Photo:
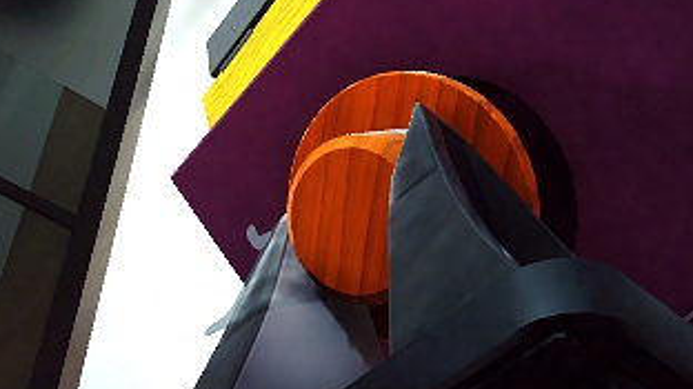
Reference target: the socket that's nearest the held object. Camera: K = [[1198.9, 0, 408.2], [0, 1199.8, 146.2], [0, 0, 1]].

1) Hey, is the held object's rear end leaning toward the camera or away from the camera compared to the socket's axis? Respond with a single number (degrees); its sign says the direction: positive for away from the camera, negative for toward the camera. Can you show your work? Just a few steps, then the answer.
If it were straight, the held object would be seen about 32° from end-on
It's seen about 28° from end-on
Its rear end leans 32 - 28 = 4° toward the camera, so its leading end points away from the camera
=> -4
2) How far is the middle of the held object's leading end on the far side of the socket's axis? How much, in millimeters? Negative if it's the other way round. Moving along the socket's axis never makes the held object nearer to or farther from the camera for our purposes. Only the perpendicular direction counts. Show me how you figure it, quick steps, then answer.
Leading end at [413, 207], socket at [454, 207]
Gap along the axis ≈ 10.1 mm
Pushed straight in, it lands at [450, 197]
Its miss has a component of 1.7 px away from the camera
Scale that way ≈ 6.2 px/mm
Offset = 1.7 / 6.2 = 0.3 mm
=> +0.3
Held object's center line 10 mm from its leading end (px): [377, 215]
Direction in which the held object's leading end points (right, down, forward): [0.46, -0.06, 0.89]
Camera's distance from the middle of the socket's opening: 16.8 cm
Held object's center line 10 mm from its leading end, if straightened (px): [373, 218]
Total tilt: 4 deg
